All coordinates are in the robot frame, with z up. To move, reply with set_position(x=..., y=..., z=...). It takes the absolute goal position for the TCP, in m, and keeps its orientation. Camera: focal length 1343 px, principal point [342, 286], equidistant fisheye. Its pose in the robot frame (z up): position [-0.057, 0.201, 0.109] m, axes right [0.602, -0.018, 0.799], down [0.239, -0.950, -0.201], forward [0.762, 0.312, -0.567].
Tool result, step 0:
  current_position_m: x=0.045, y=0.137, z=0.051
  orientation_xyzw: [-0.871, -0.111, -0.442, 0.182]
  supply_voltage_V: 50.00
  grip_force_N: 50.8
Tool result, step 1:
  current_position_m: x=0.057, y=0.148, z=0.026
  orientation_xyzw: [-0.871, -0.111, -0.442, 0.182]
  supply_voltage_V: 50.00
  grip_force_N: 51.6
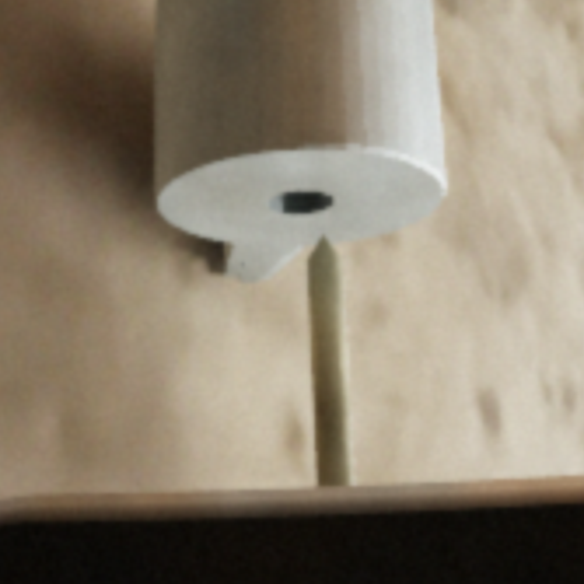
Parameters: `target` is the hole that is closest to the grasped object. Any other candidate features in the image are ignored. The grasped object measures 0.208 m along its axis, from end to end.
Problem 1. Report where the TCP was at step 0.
x=0.045, y=0.137, z=0.051
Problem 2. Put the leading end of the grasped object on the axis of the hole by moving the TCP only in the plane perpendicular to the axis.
set_position(x=0.055, y=0.148, z=0.024)
